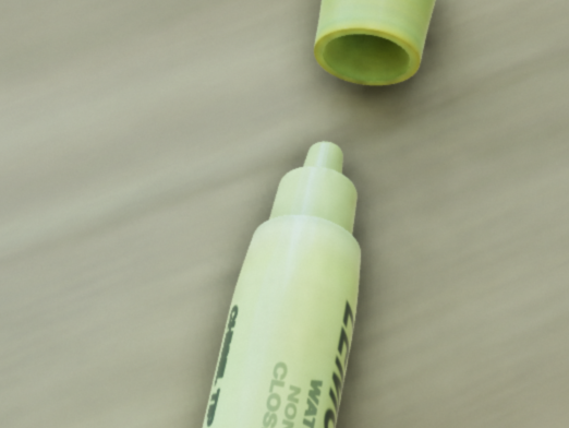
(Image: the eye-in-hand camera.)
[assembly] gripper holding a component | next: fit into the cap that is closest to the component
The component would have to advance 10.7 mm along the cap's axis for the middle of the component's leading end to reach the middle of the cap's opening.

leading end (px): [328, 142]
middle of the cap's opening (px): [366, 58]
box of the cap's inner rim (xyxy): [322, 34, 410, 81]
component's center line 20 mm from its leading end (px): [305, 252]
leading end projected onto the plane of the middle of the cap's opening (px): [341, 77]
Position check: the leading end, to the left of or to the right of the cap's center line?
left
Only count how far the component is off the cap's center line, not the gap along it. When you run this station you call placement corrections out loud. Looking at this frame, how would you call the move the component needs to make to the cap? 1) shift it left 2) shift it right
2
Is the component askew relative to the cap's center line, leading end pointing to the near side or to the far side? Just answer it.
far side
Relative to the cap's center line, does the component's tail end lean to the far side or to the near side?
near side
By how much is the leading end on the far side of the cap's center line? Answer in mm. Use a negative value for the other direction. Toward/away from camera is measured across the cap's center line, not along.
+6.5
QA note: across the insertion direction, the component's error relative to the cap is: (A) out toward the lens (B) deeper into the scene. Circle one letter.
B
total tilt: 13 degrees
